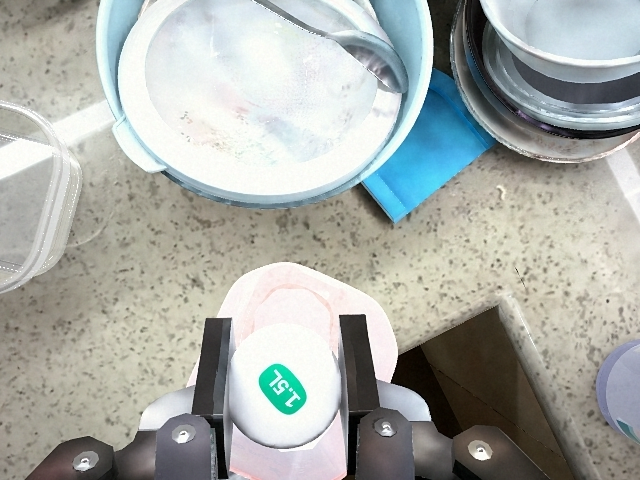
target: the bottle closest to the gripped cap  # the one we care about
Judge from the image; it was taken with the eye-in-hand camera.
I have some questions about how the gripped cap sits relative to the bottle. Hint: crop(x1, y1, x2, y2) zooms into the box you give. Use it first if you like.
crop(180, 230, 430, 480)
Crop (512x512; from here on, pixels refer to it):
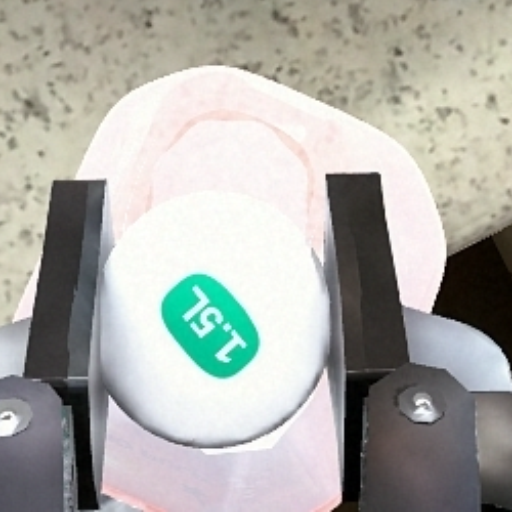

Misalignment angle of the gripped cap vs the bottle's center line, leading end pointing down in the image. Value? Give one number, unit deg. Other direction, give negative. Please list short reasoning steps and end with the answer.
Leading end at [214, 305]
20 mm back along its center line: [211, 327]
If it were straight, that would be at [213, 333]
The difference has a component of 6.1 px up in the image
At about 8.25 px/mm, that's 6.1 / 8.25 = 0.7 mm
Its tail end leans asin(0.7 / 20) = 2° that way, so its leading end points down in the image
So: +2

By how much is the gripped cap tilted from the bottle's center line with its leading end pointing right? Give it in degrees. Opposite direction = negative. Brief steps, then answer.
Leading end at [214, 305]
20 mm back along its center line: [211, 327]
If it were straight, that would be at [213, 333]
The difference has a component of 1.3 px left
At about 8.18 px/mm, that's 1.3 / 8.18 = 0.2 mm
Its tail end leans asin(0.2 / 20) = 1° that way, so its leading end points right
So: +1

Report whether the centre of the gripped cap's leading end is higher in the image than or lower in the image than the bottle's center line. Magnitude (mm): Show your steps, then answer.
Leading end at [214, 305], bottle at [233, 372]
Gap along the axis ≈ 22.1 mm
Pushed straight on, it lands at [216, 280]
Its miss has a component of 92.0 px up in the image
Scale that way ≈ 6.55 px/mm
Offset = 92.0 / 6.55 = 14.0 mm
So: 14.0 mm higher
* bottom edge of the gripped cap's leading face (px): [214, 422]
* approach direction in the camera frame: [-0.04, 0.05, 1.00]
